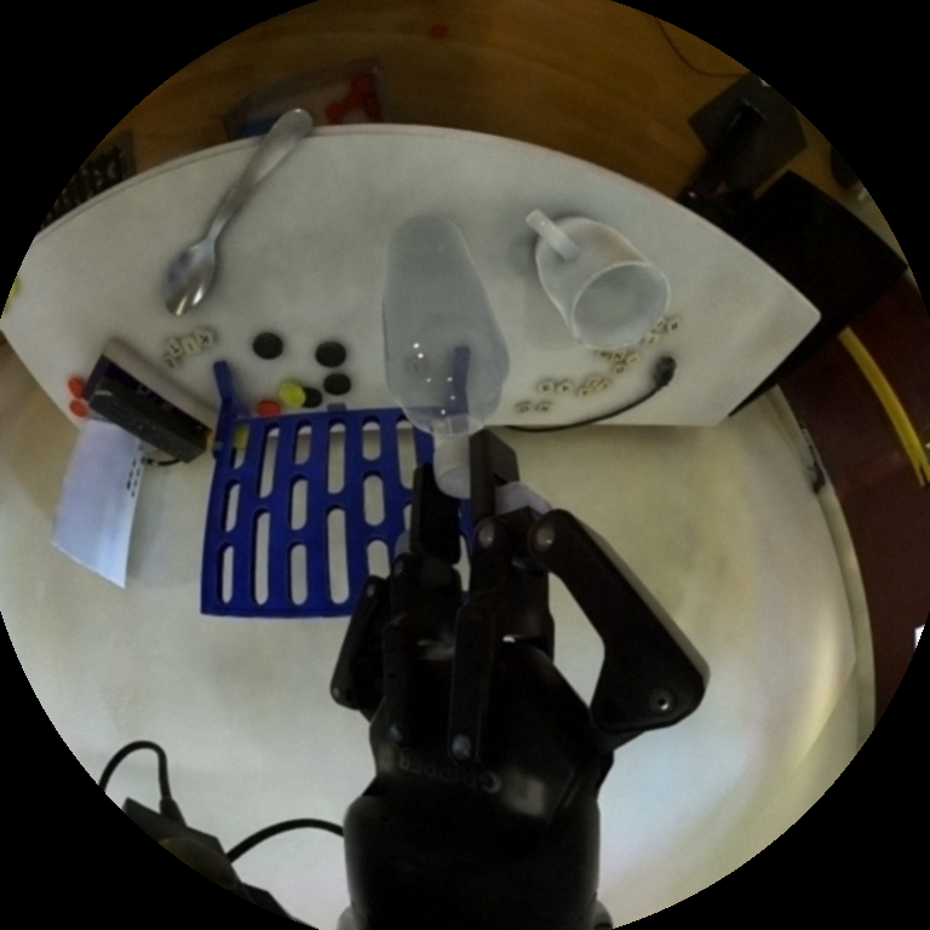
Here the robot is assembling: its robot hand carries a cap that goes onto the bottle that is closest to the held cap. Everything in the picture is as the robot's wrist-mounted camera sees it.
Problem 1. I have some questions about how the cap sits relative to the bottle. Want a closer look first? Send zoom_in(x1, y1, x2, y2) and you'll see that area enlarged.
zoom_in(400, 380, 530, 510)
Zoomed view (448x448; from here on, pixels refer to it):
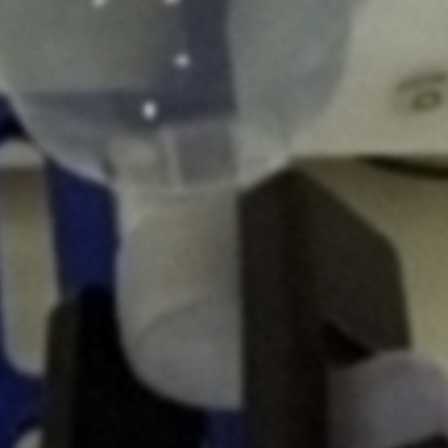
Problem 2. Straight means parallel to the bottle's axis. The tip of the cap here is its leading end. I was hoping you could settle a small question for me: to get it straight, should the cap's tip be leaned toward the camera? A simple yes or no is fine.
Yes
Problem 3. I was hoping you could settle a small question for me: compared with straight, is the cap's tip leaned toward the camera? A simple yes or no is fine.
No
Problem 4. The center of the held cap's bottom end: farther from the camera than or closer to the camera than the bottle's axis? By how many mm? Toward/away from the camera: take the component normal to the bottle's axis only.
0.3 mm closer
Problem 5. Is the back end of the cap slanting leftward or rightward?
It slants leftward.
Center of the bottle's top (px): (211, 232)
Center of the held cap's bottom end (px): (230, 265)
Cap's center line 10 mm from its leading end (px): (234, 334)
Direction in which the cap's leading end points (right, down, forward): [-0.04, -0.81, 0.58]
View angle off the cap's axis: 53°
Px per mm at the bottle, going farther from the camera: 4.1
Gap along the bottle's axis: 5.2 mm
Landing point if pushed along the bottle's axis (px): (223, 229)
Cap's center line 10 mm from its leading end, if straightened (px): (244, 339)
